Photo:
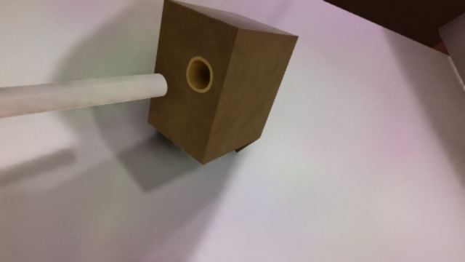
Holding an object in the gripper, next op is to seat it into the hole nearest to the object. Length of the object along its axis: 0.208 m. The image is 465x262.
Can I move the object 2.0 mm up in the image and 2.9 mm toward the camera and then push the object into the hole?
Yes. It's already straight, so go ahead.

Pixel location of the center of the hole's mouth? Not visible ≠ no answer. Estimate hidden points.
(199, 75)

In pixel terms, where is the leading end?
(160, 84)

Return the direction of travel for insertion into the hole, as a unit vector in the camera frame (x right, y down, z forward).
[0.60, -0.23, 0.77]

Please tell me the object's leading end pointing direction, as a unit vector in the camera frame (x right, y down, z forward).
[0.60, -0.23, 0.77]

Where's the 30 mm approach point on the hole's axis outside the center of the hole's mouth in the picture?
(128, 81)

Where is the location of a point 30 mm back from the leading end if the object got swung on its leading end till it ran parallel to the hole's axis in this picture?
(65, 95)

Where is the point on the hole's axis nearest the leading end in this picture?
(164, 78)

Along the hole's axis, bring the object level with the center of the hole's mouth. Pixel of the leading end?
(194, 80)

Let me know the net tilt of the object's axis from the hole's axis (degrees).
0.2 degrees
